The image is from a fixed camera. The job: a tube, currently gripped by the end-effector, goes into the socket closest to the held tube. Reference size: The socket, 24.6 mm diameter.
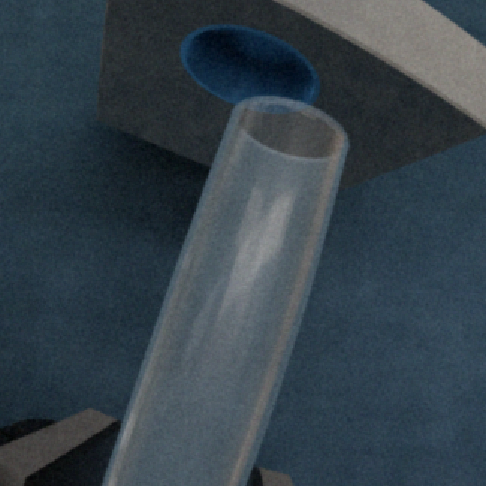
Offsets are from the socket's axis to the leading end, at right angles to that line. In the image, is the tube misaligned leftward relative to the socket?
No
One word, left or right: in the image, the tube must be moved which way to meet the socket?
left
